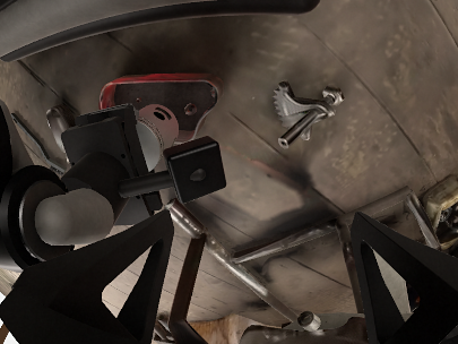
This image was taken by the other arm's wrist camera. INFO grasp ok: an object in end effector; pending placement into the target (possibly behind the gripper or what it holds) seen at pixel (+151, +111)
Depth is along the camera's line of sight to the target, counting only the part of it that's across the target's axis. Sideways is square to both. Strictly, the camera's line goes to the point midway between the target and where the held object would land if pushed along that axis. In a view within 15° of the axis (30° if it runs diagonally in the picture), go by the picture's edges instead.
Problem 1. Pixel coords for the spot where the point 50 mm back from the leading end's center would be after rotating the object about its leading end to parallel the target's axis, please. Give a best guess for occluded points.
[141, 142]

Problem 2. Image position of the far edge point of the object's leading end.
[141, 140]

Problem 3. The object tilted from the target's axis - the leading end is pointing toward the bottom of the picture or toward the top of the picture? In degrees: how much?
Down, 2 degrees

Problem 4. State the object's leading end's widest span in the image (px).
47 px

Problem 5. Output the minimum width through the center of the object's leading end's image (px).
41 px

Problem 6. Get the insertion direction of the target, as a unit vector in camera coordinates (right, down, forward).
[0.01, -0.45, 0.89]

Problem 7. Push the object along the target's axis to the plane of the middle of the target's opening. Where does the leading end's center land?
[157, 126]

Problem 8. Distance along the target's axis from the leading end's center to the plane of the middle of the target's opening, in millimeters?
Unclear from this far: about 0 to 17 mm. A closer look would help.
